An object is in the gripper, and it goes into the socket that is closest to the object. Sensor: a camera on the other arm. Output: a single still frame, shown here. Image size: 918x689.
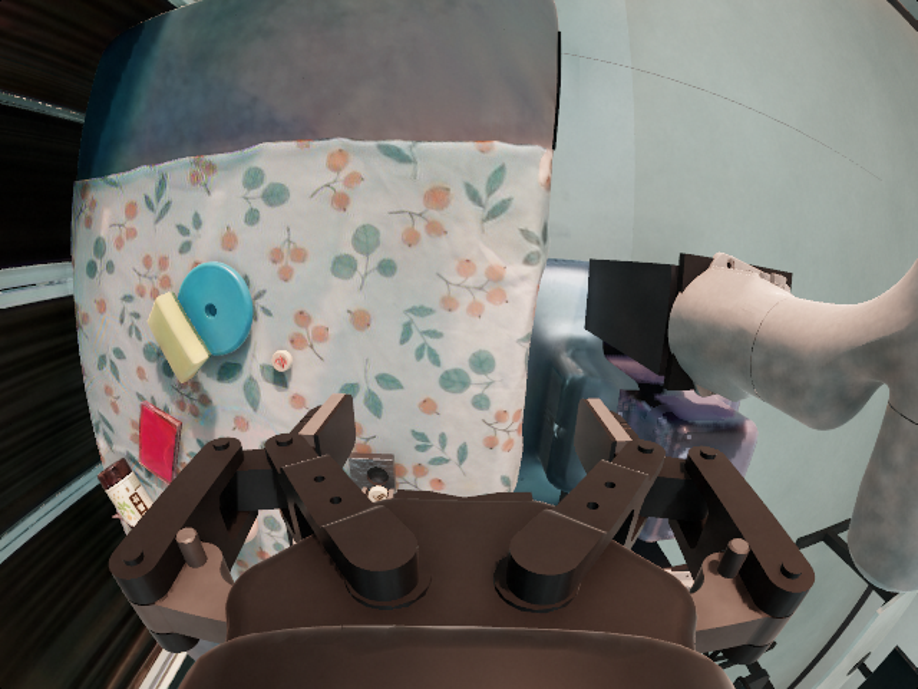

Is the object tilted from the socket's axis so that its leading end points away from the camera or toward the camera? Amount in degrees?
Unclear from this view: somewhere between 7.0° toward and 24.0° away. I'd look again from closer, or from another side.
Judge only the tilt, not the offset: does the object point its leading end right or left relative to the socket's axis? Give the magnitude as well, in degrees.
Unclear from this view: somewhere between 10.0° left and 20.0° right. A closer look or another angle would help.
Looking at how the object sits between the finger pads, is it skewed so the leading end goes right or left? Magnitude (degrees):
Unclear from this view: somewhere between 11.0° left and 30.0° right. I'd look again from closer, or from another side.
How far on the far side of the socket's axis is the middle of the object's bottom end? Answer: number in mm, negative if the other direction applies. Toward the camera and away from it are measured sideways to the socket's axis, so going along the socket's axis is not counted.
7
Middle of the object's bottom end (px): [379, 494]
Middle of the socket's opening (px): [377, 476]
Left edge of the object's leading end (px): [369, 491]
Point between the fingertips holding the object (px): [378, 497]
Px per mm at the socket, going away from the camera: 0.7
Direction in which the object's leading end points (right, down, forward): [-0.05, -0.20, 0.98]
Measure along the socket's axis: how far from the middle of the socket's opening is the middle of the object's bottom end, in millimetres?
Hard to tell from this far: roughly 5 to 56 mm. A closer look would settle it.
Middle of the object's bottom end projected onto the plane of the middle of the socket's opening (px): [382, 483]
